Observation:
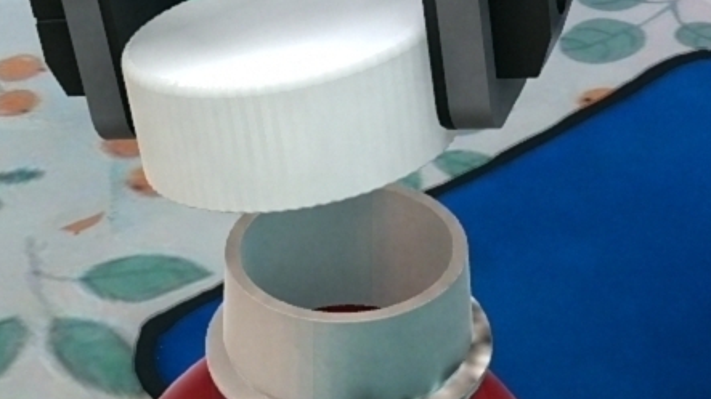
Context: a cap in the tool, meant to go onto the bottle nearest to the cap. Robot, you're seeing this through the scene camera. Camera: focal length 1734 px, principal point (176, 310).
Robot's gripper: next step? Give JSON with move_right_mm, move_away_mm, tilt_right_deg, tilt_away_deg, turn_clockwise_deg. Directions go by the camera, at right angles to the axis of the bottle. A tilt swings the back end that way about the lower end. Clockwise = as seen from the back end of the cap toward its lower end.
{"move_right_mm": 5.4, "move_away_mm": 3.8, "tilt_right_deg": 8, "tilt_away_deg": -11, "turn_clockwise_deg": 0}
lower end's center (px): (301, 142)
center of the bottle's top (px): (345, 244)
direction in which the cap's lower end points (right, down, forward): [0.20, 0.87, 0.46]
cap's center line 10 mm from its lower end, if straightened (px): (298, 75)
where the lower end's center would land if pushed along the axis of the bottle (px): (305, 262)
